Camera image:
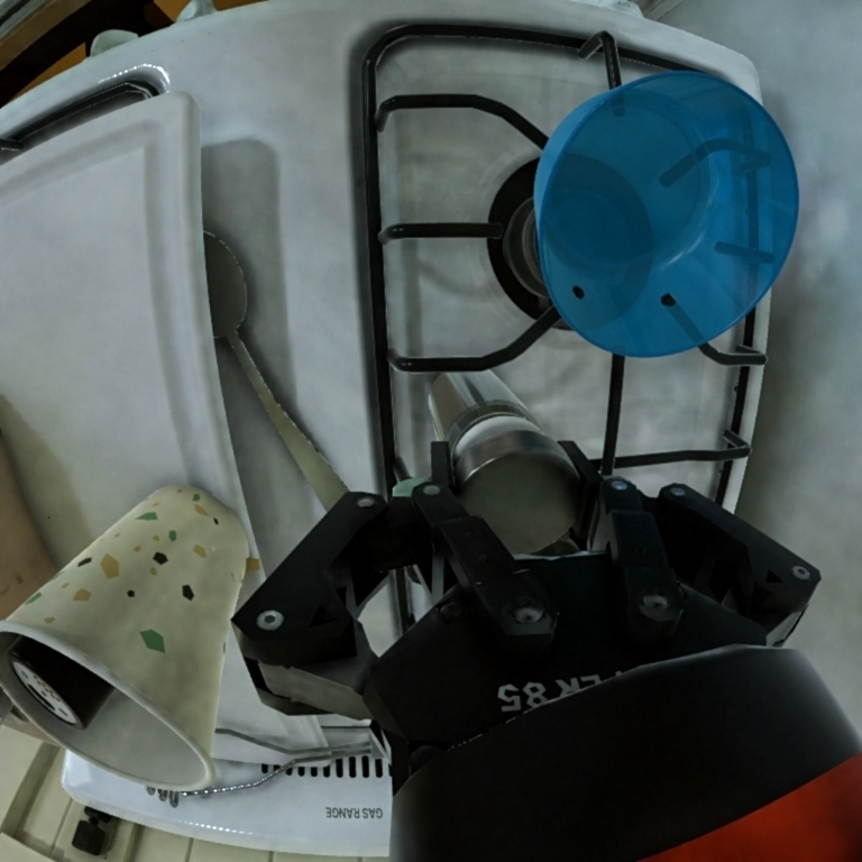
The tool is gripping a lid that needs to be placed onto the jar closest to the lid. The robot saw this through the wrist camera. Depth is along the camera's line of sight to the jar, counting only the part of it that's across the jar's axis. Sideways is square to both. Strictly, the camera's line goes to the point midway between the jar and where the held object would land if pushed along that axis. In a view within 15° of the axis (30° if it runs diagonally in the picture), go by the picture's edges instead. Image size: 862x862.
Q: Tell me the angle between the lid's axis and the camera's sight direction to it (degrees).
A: 36
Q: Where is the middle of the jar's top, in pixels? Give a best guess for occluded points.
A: (505, 471)
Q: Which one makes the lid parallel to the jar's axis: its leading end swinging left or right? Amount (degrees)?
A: 6° left
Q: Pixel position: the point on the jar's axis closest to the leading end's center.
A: (512, 483)
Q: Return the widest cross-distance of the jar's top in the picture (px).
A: 106
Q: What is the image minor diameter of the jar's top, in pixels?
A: 91
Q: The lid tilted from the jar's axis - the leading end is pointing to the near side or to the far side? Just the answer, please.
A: near side
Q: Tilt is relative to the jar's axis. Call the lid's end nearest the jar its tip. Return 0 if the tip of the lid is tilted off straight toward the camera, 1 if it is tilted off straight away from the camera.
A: 0
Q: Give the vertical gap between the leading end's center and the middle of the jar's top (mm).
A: 10.2
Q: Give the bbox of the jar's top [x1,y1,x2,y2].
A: [453, 421, 554, 516]
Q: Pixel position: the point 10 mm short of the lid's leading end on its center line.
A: (517, 501)
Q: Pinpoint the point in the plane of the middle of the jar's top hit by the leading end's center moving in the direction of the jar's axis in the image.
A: (505, 471)
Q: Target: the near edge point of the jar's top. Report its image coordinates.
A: (482, 427)
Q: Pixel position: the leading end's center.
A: (511, 484)
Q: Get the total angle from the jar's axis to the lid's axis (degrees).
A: 7
